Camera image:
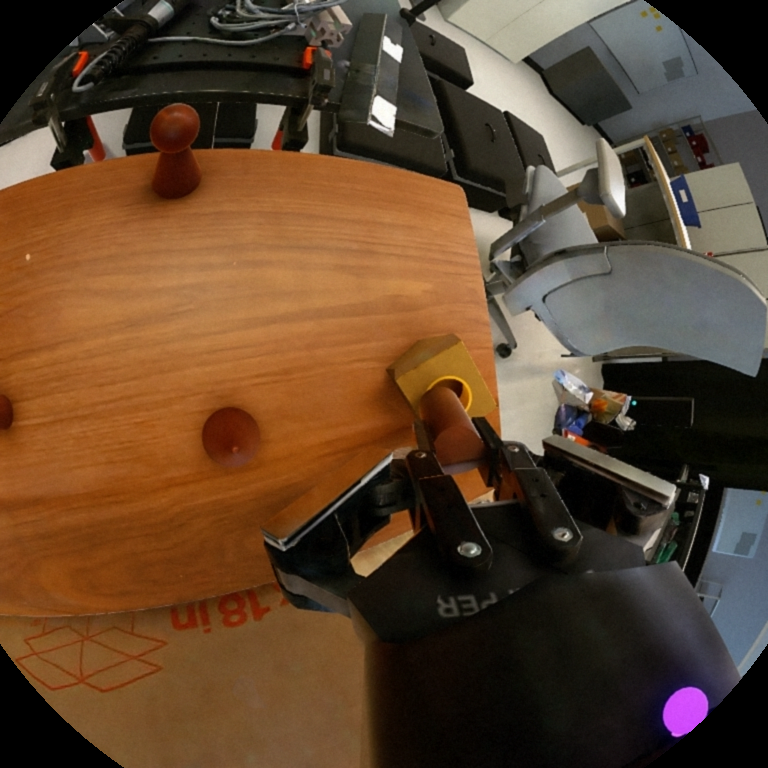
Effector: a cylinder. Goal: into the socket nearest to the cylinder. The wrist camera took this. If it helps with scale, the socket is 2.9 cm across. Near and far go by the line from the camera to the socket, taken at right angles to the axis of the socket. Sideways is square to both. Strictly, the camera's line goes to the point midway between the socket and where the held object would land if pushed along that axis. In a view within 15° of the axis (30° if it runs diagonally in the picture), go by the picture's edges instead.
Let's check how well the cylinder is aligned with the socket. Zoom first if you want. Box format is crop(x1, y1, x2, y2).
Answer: crop(330, 350, 500, 520)
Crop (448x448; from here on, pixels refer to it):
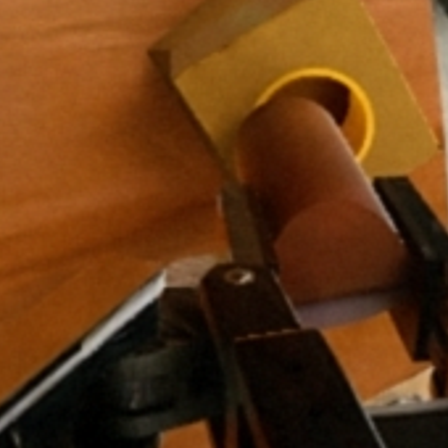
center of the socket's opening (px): [312, 129]
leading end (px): [287, 148]
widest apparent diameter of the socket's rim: 112 px
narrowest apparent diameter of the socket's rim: 104 px
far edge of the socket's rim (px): [331, 176]
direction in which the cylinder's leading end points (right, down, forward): [0.04, -0.28, 0.96]
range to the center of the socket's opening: 21.8 cm
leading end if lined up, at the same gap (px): [316, 138]
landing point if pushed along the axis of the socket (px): [284, 138]
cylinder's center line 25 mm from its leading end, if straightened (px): [301, 188]
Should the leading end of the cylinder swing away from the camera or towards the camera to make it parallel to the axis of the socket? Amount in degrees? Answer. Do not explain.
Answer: 1 degree towards
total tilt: 1 degree
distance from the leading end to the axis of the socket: 7.7 mm
